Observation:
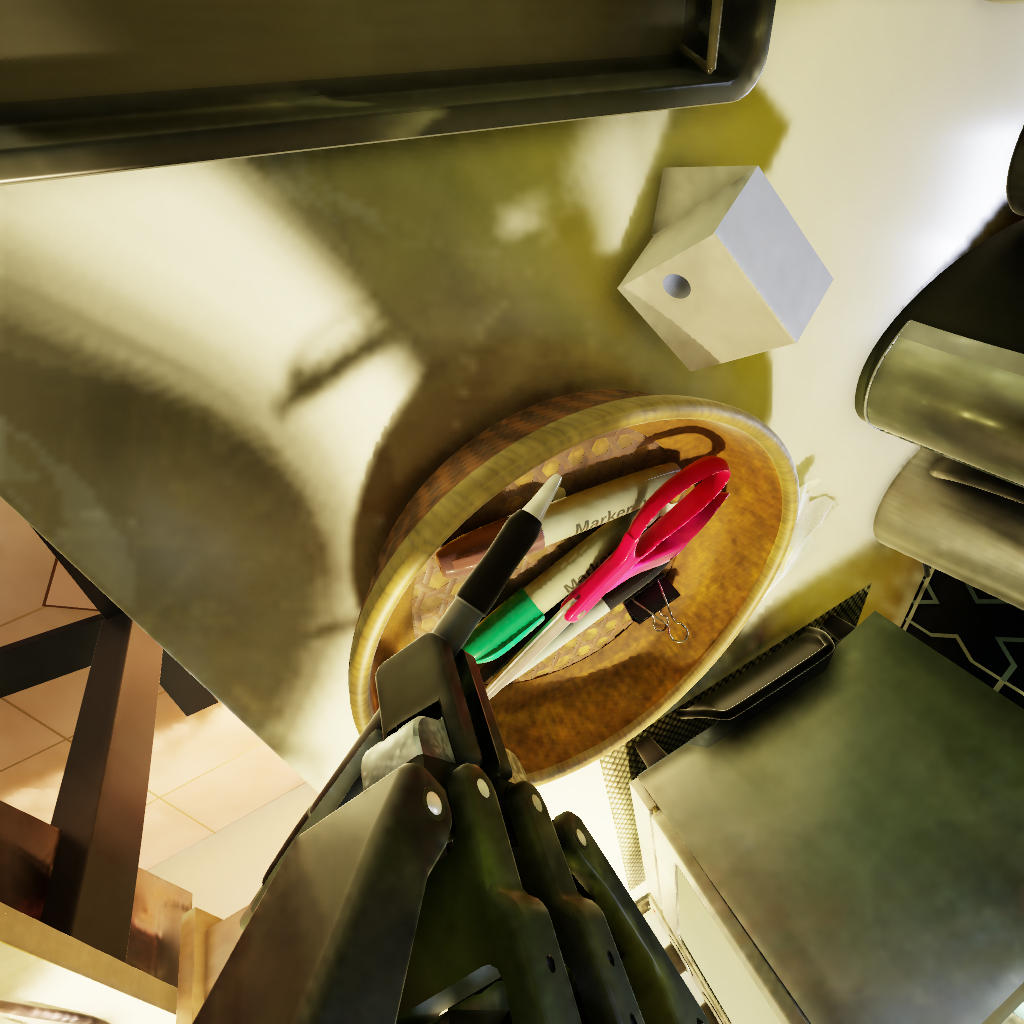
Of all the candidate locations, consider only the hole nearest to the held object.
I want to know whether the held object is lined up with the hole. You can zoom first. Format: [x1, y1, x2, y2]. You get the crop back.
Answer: [340, 110, 910, 680]
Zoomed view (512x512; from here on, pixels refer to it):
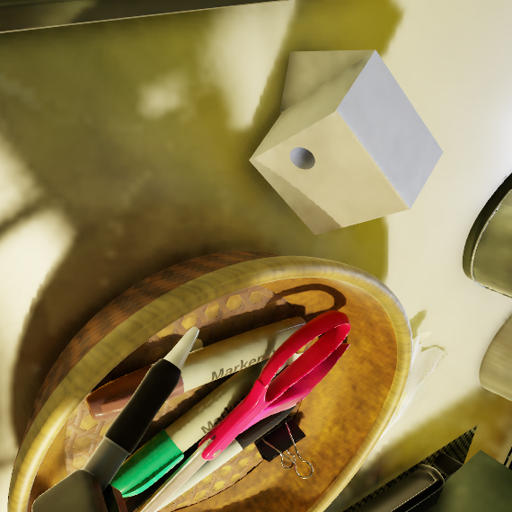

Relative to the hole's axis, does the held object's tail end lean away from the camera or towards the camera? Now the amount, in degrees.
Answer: 0.5° towards

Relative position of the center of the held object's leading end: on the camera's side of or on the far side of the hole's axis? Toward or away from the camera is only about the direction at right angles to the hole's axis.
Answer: camera's side

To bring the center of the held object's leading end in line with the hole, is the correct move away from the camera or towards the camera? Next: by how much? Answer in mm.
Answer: 14.6 mm away

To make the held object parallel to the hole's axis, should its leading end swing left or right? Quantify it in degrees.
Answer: 1.0° left

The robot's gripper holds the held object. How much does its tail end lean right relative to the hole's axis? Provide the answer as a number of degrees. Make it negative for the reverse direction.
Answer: -1.0

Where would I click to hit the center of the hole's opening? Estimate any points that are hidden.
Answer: (302, 158)

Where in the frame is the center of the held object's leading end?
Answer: (196, 328)

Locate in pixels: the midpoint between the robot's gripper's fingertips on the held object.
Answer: (78, 496)

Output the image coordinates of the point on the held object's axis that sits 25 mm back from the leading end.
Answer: (156, 387)

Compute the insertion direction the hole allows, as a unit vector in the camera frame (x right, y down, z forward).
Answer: [0.54, -0.81, 0.20]

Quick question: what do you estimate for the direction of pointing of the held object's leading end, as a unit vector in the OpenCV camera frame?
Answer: [0.56, -0.80, 0.21]

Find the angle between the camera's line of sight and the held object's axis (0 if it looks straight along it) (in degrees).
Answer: 71.7

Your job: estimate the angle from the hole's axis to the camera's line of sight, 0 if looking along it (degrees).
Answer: 49.5

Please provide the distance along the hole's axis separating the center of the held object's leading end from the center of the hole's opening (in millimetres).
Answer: 92.8

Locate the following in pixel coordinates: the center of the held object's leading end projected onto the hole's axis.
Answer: (185, 335)

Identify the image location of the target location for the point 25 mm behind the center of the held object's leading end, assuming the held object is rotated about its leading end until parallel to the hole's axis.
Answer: (157, 387)

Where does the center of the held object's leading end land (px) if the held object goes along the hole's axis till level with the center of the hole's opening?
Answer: (321, 138)
